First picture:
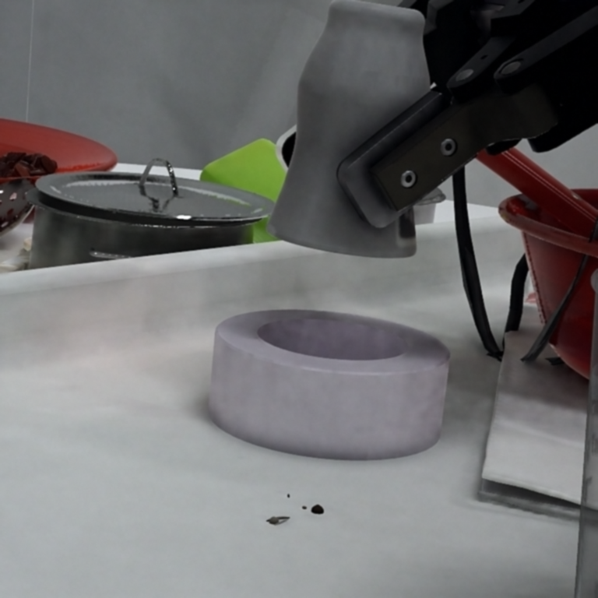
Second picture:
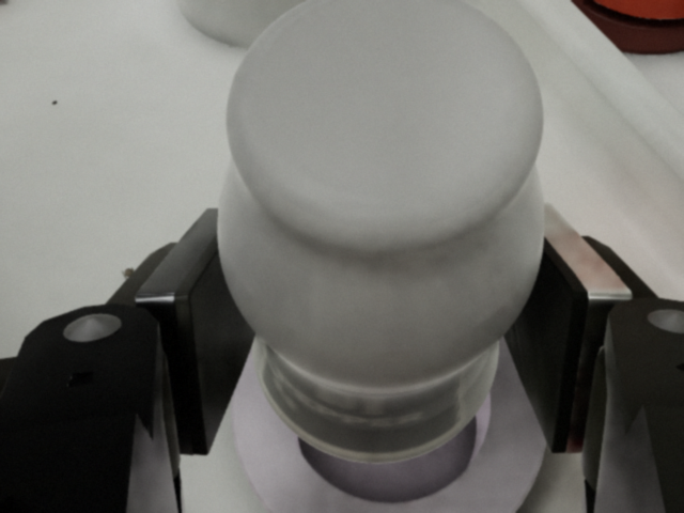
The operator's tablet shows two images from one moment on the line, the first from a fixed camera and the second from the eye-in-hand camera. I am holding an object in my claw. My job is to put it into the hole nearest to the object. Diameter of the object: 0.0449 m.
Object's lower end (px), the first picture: (340, 241)
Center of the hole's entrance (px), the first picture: (332, 338)
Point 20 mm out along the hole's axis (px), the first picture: (339, 274)
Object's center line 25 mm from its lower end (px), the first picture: (353, 158)
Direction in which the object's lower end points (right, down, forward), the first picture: [-0.15, 0.97, 0.19]
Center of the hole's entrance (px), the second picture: (387, 394)
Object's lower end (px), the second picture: (374, 336)
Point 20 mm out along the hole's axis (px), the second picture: (389, 365)
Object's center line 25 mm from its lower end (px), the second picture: (376, 285)
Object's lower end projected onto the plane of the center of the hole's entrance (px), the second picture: (374, 385)
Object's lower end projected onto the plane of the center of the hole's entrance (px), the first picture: (330, 341)
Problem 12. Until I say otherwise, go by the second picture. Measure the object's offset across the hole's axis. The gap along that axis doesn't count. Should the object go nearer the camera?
Yes
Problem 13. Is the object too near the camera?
No
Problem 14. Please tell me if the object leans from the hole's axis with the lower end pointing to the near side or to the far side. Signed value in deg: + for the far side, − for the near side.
4
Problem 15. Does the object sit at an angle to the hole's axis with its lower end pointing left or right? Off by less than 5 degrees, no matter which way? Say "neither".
neither
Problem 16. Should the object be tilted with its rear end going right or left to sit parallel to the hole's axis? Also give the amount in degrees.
1 degree left
